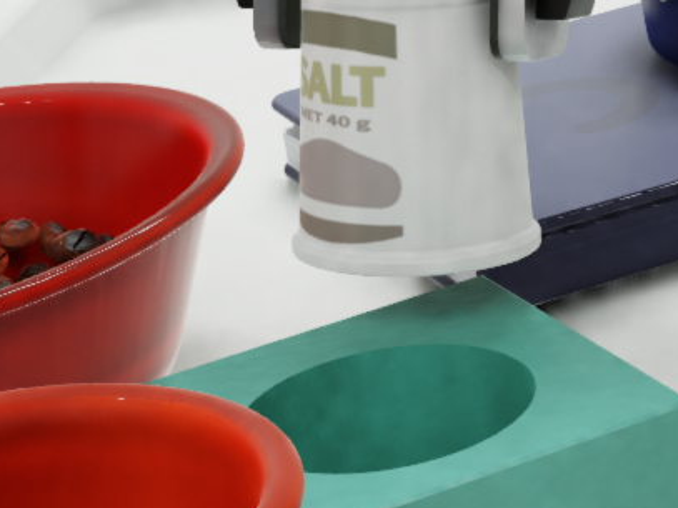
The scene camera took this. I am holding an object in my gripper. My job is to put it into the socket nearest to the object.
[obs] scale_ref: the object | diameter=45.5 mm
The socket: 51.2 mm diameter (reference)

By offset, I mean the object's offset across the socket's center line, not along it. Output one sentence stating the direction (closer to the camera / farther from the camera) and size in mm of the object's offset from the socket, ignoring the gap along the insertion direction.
The object is 43.5 mm farther from the camera.
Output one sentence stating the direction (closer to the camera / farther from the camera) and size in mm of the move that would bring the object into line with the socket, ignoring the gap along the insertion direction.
Move it 43.5 mm closer to the camera.
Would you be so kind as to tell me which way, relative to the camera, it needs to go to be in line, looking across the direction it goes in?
Toward the camera
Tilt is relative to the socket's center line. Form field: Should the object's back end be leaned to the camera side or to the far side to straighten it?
The back end should be leaned 6° to the camera side.
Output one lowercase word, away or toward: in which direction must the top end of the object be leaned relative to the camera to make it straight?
toward
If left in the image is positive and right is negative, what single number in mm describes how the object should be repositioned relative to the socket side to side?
+10.1 mm
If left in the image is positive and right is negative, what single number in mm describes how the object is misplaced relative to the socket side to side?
-10.1 mm
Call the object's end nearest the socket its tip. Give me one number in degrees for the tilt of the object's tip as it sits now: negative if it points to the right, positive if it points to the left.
+7°
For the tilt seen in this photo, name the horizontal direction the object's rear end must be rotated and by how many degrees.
Left, 7°
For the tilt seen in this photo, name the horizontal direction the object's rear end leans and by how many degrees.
Right, 7°
